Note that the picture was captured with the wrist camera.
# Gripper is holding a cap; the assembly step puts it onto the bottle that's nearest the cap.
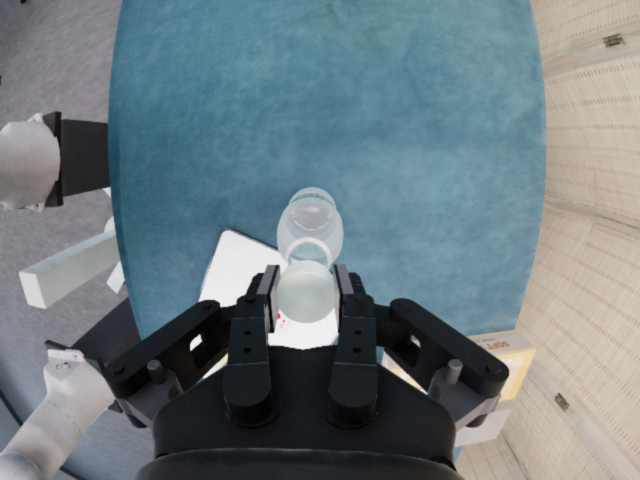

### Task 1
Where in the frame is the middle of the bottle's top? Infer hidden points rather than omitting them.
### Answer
x=307, y=269
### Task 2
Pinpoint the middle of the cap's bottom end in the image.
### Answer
x=306, y=284
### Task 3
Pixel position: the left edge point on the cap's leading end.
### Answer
x=279, y=282
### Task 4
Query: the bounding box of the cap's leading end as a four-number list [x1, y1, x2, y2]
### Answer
[279, 260, 333, 307]
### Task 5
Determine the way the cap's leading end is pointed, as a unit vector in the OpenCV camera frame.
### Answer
[-0.02, -0.32, 0.95]
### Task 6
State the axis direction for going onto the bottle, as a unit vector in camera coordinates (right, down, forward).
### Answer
[-0.02, -0.27, 0.96]
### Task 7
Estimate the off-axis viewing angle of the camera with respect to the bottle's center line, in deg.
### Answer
22
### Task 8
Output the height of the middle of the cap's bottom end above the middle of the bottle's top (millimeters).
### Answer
13.9
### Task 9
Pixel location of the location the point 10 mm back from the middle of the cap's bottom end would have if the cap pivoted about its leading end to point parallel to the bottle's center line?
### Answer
x=306, y=292
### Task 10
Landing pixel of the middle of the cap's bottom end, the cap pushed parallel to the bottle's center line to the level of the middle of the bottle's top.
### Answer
x=307, y=275
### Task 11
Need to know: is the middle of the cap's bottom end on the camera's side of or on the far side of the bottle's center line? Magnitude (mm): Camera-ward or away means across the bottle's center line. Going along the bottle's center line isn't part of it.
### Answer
3.7 mm to the far side
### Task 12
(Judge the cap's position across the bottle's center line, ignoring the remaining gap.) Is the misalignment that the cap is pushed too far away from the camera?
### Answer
Yes
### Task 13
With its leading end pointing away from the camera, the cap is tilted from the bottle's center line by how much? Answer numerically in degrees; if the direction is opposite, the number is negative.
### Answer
-3
